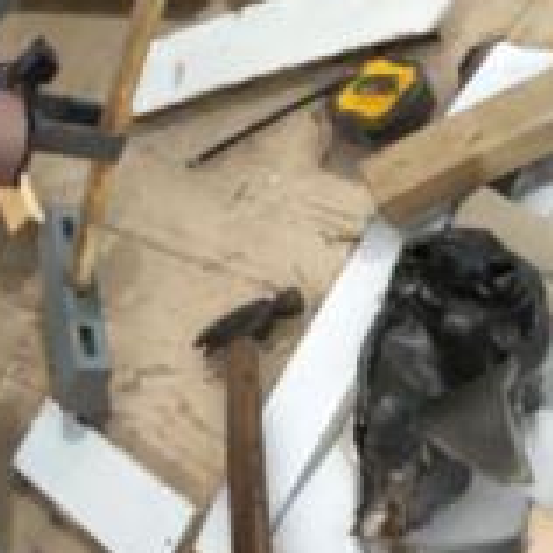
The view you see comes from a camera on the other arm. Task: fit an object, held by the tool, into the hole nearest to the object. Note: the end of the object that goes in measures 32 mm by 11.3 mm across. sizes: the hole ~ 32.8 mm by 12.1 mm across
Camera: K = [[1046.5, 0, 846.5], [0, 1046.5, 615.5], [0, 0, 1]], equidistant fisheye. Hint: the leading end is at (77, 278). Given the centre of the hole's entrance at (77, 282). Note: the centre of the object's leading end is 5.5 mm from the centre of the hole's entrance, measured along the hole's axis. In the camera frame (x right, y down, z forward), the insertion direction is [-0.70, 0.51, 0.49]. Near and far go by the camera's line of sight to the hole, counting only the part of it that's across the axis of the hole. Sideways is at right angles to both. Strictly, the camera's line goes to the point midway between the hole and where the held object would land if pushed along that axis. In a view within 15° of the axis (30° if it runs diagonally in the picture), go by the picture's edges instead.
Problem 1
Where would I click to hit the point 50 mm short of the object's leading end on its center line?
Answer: (88, 227)
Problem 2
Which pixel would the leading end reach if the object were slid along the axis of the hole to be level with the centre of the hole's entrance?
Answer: (75, 283)
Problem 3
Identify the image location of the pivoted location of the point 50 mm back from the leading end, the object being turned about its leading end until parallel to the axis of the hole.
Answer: (95, 231)
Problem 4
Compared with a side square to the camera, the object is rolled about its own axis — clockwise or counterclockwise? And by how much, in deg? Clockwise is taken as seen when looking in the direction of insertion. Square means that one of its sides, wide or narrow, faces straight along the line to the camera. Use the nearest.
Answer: Hard to tell from this view: somewhere between 1 degree clockwise and 30 degrees counterclockwise. A closer look or another angle would help.
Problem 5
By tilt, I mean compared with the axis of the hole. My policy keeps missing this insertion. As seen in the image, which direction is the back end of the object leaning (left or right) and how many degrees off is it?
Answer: Left, 8 degrees
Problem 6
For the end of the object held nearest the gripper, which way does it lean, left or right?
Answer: left
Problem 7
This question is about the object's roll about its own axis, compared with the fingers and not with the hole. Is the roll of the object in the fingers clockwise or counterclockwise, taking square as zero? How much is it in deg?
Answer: Hard to tell from this view: somewhere between 3 degrees clockwise and 28 degrees counterclockwise. I'd look again from closer, or from another side.
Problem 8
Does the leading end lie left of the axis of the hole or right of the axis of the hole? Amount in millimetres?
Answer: Unclear from this view: probably between 12.0 mm left and 1.0 mm right. A closer look or another angle would help.
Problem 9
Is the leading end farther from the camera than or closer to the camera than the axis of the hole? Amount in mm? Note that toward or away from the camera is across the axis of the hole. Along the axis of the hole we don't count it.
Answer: Hard to tell from this view: probably between 14.0 mm closer and 4.0 mm farther. I'd look again from closer, or from another side.
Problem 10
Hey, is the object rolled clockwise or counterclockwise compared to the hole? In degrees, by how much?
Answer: Unclear from this view: somewhere between 9 degrees clockwise and 21 degrees counterclockwise. I'd look again from closer, or from another side.
